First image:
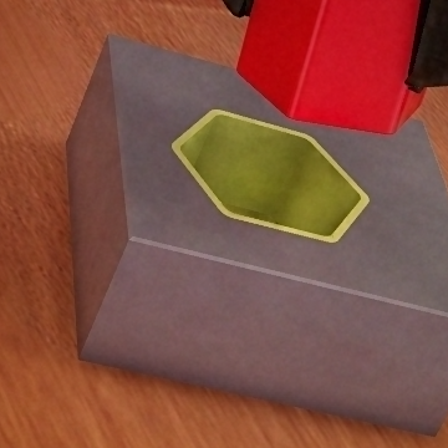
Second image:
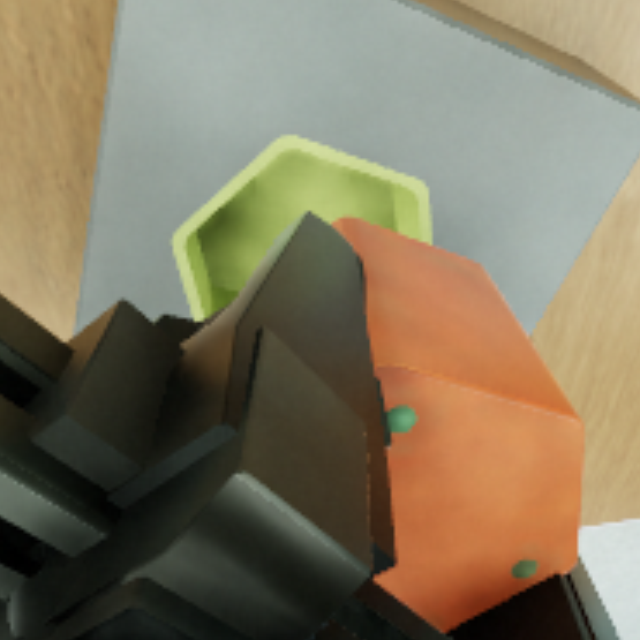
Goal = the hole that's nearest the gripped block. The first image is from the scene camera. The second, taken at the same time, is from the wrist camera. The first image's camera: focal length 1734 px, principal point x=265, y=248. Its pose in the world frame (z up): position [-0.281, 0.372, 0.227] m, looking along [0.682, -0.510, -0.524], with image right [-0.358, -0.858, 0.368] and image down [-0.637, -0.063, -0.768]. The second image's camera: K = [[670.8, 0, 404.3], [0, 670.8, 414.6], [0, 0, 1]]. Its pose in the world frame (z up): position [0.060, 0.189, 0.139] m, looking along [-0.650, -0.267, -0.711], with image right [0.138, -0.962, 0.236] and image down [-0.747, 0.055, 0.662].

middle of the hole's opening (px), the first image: x=269, y=173
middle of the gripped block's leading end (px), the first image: x=327, y=87
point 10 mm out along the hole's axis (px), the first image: x=286, y=138
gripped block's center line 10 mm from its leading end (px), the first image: x=339, y=47
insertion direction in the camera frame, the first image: [-0.37, 0.77, 0.52]
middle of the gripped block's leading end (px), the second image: x=362, y=354
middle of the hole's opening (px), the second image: x=310, y=275
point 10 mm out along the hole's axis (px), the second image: x=318, y=306
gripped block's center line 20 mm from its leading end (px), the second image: x=379, y=431
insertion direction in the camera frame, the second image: [-0.24, -0.66, 0.71]
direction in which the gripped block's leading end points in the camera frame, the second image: [-0.16, -0.57, 0.80]
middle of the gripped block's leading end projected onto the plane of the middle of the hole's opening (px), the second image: x=336, y=273
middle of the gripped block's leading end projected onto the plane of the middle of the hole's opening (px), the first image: x=286, y=174
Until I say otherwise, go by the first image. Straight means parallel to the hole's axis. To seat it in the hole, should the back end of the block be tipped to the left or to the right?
right
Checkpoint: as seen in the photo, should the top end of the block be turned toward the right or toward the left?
right
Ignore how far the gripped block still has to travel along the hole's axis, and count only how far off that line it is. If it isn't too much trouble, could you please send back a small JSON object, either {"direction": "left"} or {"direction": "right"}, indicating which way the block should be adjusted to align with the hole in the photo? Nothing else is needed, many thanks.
{"direction": "left"}
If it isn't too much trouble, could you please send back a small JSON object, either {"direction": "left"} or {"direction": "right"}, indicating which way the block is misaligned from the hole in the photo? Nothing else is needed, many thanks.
{"direction": "right"}
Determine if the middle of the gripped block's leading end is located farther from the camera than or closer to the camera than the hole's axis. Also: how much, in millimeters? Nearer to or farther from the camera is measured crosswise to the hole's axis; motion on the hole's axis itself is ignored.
3.0 mm farther
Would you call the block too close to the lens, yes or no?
No
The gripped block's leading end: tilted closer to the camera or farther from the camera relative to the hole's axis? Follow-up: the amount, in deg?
2° closer
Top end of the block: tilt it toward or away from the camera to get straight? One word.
toward
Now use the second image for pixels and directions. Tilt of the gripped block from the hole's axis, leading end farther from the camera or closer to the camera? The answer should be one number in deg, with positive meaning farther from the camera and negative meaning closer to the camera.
+8
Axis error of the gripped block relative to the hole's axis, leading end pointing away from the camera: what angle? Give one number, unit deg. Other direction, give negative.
+8
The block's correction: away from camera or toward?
Toward the camera.
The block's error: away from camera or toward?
Away from the camera.
